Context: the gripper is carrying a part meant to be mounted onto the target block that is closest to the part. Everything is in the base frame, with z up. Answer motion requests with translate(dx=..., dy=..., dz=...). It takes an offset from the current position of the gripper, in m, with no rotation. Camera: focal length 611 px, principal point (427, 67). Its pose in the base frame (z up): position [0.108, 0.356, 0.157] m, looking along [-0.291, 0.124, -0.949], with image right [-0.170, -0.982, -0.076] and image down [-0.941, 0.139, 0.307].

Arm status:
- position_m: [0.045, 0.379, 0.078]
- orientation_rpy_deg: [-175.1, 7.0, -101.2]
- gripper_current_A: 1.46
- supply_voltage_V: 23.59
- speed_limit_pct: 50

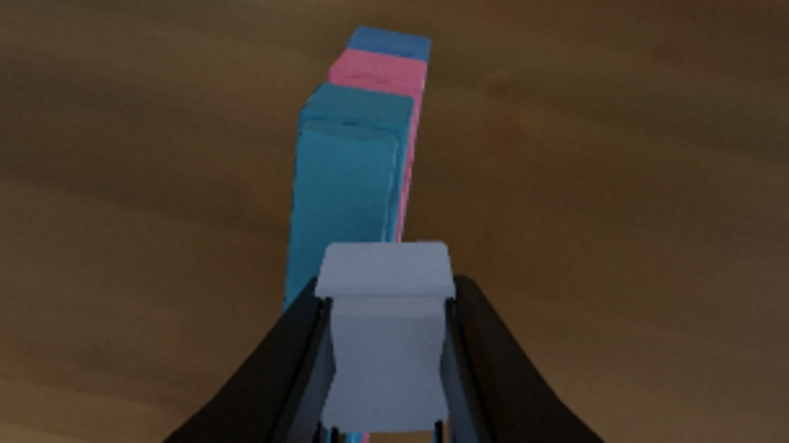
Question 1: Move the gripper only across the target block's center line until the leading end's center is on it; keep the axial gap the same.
translate(dx=0.008, dy=0.009, dz=0.000)
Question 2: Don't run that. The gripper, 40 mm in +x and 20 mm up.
translate(dx=0.040, dy=0.000, dz=0.020)
